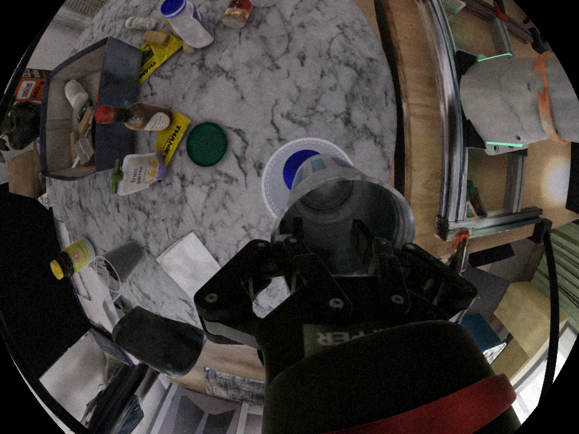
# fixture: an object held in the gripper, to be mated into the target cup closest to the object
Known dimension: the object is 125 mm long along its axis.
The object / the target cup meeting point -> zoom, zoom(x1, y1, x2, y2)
zoom(220, 110, 440, 330)
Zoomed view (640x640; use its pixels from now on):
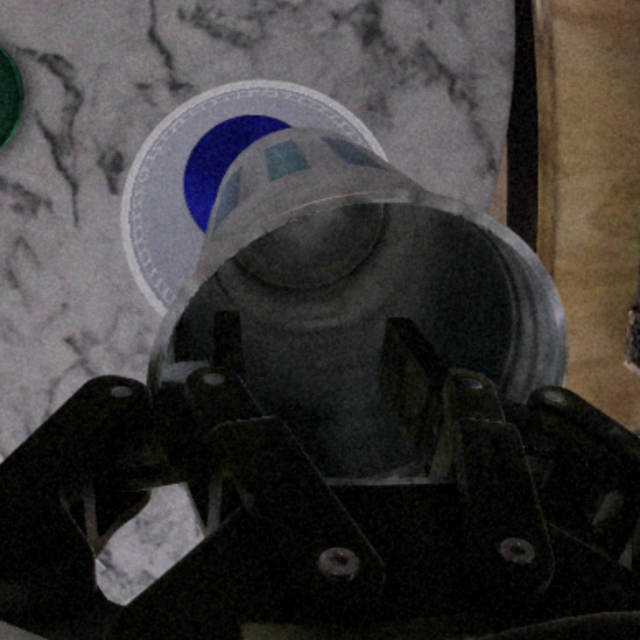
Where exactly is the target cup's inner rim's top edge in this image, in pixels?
(264, 85)
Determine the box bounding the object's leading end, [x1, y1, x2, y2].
[219, 128, 382, 284]
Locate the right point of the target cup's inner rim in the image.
(396, 227)
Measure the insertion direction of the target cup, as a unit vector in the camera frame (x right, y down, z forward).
[0.05, -0.32, 0.95]
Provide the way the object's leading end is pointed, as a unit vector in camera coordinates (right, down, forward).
[0.02, -0.49, 0.87]
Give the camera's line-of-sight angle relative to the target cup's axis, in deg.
11 deg
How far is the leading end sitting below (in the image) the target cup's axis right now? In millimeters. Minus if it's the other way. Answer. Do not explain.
-7.5
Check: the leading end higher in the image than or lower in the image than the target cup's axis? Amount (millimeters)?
higher, 7.5 mm
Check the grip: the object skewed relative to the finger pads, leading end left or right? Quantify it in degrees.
right, 1 deg
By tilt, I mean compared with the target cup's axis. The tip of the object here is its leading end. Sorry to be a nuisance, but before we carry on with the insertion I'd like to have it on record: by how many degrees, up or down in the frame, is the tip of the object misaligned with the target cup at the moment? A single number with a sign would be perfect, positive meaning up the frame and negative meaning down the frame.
+11°
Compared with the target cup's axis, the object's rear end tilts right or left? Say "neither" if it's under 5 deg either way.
neither
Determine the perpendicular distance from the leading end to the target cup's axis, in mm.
16.9 mm
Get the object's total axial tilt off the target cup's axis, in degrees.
11 deg
